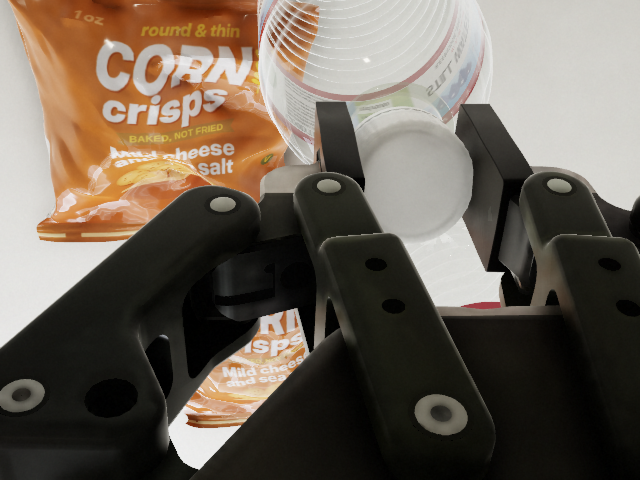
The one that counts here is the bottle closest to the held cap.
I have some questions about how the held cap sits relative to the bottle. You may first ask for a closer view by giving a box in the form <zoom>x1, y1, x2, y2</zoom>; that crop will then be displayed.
<zoom>310, 40, 530, 260</zoom>
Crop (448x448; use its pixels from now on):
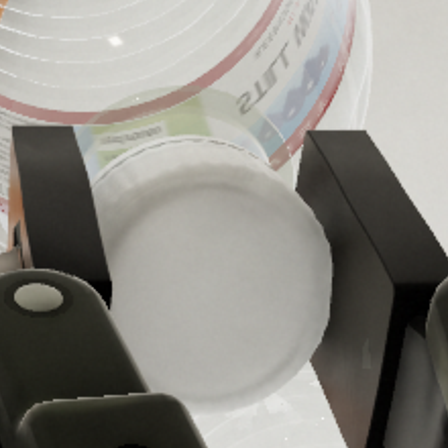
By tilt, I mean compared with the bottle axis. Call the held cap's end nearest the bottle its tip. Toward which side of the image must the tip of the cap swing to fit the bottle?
Right
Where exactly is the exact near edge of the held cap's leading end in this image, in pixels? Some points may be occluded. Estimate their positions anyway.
[147, 142]
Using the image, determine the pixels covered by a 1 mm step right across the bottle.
8.5
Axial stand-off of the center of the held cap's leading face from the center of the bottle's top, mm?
11.7 mm
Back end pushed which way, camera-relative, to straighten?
Away from the camera.
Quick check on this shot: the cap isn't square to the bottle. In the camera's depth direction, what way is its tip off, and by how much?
Away from the camera, 19°
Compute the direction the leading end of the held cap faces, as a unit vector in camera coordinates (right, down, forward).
[-0.06, -0.35, 0.93]
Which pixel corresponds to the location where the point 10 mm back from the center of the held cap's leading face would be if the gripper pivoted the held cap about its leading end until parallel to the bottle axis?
[199, 312]
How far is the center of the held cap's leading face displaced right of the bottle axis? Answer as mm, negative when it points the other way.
-0.4
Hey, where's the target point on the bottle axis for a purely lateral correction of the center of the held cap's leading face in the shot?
[188, 260]
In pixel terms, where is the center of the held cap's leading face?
[184, 260]
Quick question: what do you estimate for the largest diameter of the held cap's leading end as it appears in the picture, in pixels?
251
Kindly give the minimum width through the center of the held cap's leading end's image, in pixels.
238
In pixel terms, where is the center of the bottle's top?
[172, 204]
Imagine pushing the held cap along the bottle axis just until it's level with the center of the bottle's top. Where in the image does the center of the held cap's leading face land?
[168, 204]
